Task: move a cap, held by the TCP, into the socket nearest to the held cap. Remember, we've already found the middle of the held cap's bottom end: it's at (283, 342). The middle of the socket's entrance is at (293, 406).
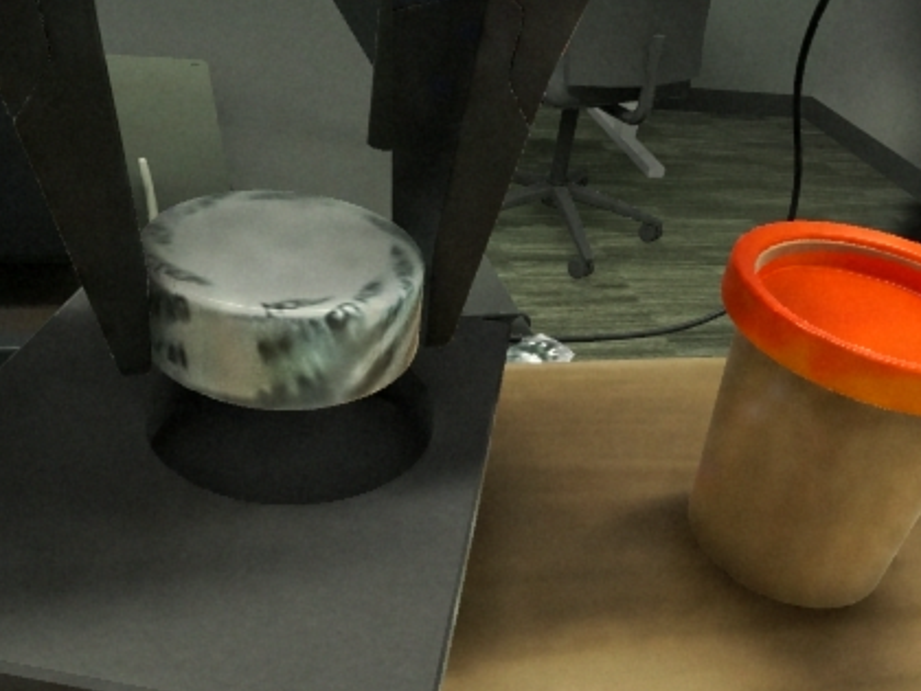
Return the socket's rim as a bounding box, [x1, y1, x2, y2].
[142, 330, 435, 505]
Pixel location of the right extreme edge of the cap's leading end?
(412, 347)
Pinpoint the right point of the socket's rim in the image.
(435, 409)
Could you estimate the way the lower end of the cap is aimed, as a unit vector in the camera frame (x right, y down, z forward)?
[-0.16, 0.84, 0.51]
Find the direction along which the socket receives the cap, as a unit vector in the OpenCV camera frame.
[-0.15, 0.82, 0.54]
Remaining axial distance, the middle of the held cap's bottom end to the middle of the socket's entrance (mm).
10.3 mm
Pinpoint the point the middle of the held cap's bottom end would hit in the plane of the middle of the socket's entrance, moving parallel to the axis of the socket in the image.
(282, 398)
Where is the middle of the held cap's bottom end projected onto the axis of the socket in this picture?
(295, 350)
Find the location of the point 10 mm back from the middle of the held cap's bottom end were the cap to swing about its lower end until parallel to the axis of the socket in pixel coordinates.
(285, 283)
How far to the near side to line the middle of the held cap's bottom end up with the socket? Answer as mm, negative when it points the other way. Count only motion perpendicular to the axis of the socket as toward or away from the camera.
2.2
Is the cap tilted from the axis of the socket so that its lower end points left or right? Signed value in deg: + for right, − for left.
-1
